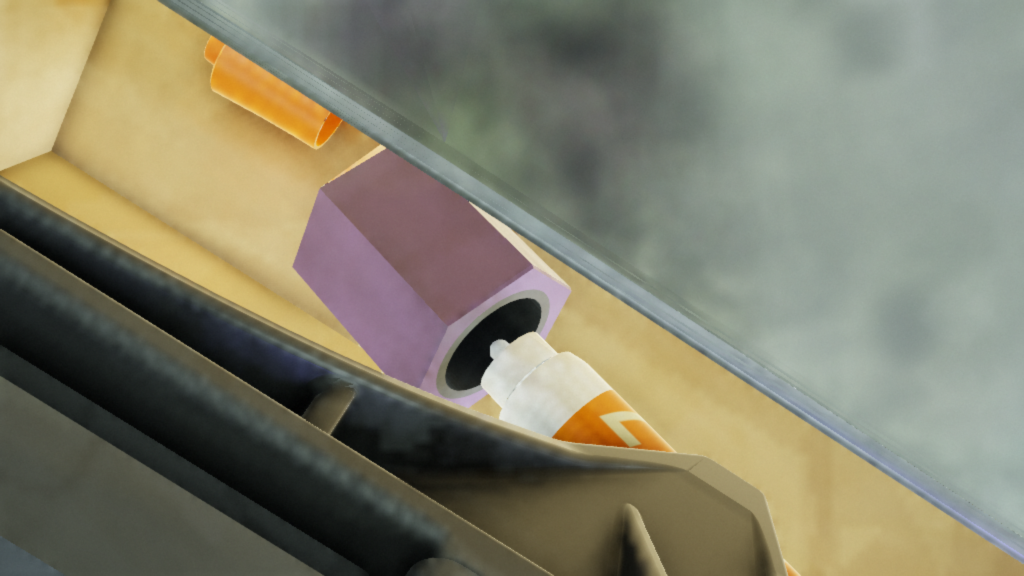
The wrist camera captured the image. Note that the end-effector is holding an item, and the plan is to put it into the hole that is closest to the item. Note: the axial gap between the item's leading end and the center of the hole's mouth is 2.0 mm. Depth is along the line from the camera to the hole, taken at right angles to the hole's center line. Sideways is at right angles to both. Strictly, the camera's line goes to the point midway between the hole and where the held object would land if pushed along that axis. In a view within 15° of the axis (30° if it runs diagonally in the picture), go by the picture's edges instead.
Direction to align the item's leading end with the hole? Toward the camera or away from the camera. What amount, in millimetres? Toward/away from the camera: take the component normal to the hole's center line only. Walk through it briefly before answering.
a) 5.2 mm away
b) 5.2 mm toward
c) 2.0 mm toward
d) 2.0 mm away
Leading end at (493,343), hole at (494,345)
Gap along the axis ≈ 2.0 mm
Pushed straight in, it lands at (485,335)
Its miss has a component of 13.2 px toward the camera
Scale that way ≈ 2.52 px/mm
Offset = 13.2 / 2.52 = 5.2 mm
So: a

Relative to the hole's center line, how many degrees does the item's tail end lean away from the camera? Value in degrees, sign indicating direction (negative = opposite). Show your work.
If it were straight, the item would be seen about 65° from end-on
It's seen about 71° from end-on
Its tail end leans 71 - 65 = 6° away from the camera, so its leading end points toward the camera
So: 6

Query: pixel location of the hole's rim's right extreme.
(539,302)

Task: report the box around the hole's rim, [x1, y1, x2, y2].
[445, 298, 541, 390]

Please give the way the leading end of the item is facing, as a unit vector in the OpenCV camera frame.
[-0.67, -0.66, 0.34]

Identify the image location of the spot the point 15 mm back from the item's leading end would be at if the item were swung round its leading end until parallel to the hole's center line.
(552,405)

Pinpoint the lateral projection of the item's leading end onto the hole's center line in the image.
(501,352)
